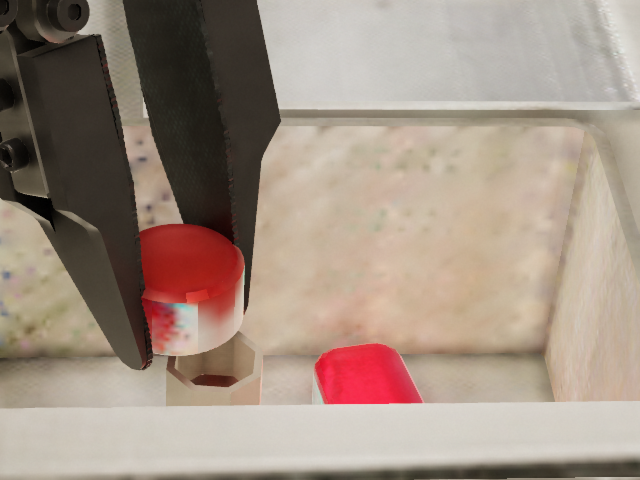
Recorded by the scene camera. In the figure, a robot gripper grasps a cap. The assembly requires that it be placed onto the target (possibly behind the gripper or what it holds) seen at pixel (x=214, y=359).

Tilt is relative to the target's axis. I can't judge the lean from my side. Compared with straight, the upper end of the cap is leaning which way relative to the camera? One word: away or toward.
away
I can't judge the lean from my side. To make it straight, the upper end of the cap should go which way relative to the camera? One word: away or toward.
toward
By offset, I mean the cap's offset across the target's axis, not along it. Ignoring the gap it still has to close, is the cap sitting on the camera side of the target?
No
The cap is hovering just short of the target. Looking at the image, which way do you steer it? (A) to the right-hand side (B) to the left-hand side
A
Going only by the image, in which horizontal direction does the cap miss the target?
Leftward
